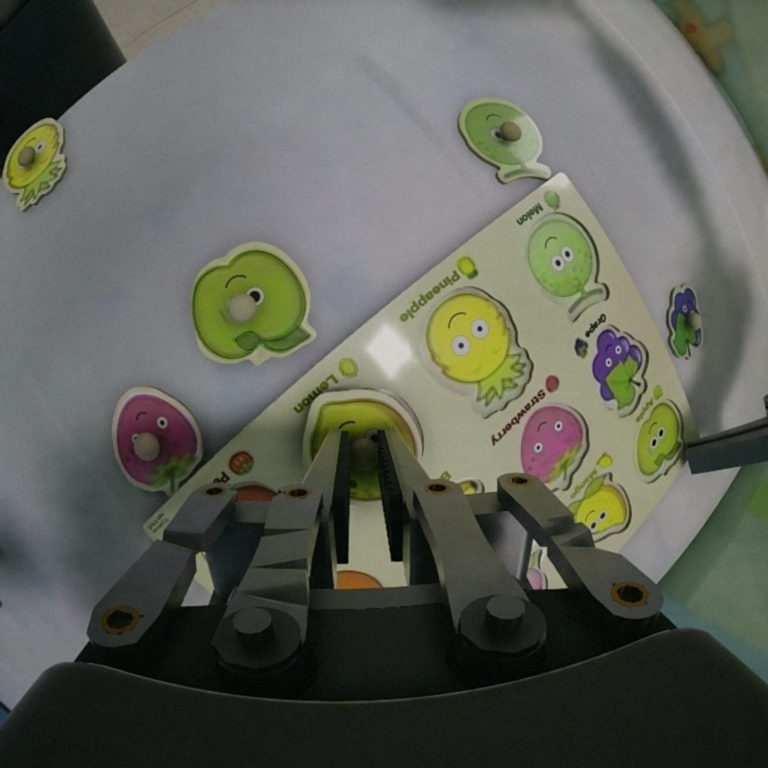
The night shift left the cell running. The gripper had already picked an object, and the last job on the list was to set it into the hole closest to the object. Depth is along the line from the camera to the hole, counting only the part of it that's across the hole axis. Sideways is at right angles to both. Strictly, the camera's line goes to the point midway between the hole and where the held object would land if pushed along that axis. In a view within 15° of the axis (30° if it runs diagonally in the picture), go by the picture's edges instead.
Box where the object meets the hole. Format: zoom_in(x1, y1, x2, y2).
zoom_in(270, 350, 480, 560)
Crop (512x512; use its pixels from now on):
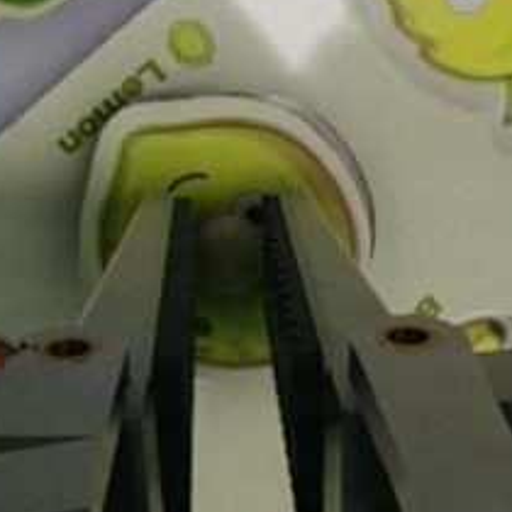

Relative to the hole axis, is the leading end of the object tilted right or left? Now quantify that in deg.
6° right

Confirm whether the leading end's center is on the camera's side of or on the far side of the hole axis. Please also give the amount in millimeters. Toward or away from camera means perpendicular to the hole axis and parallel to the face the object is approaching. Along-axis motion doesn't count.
4.3 mm to the camera's side

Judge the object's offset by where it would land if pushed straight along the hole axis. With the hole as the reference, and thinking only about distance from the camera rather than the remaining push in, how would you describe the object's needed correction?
Further from the camera

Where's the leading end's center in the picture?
(225, 240)

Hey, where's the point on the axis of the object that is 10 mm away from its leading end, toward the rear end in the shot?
(227, 257)

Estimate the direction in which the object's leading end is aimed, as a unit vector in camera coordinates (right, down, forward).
[-0.08, -0.11, 0.99]

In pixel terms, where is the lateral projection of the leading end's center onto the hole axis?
(255, 250)

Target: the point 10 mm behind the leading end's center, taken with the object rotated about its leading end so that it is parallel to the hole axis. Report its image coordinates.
(234, 255)

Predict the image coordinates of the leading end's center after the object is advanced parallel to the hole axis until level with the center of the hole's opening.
(217, 223)
